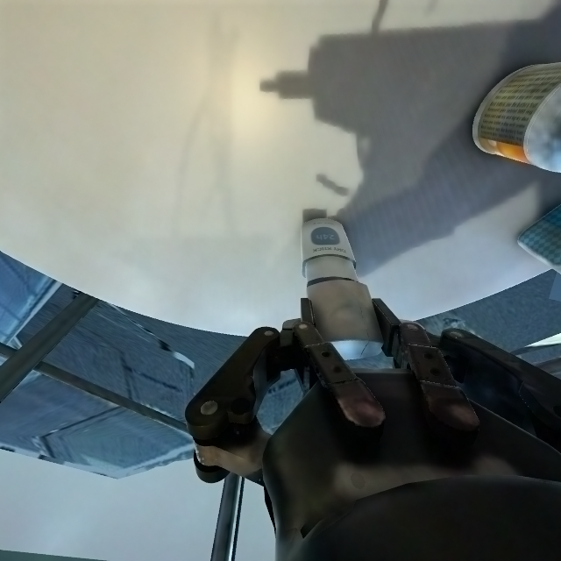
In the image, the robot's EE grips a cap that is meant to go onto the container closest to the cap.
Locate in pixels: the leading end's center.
(335, 292)
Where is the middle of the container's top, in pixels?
(332, 289)
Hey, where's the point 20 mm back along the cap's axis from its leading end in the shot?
(339, 315)
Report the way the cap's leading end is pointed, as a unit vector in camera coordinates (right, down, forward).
[0.01, -0.75, 0.66]
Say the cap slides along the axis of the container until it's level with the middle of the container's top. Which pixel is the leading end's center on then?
(334, 289)
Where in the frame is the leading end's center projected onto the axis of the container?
(333, 293)
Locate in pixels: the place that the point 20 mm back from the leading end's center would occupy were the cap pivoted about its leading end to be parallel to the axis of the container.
(339, 312)
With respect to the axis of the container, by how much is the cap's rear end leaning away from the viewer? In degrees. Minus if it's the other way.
11
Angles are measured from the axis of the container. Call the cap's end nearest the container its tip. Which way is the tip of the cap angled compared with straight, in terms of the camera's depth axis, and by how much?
Toward the camera, 11°
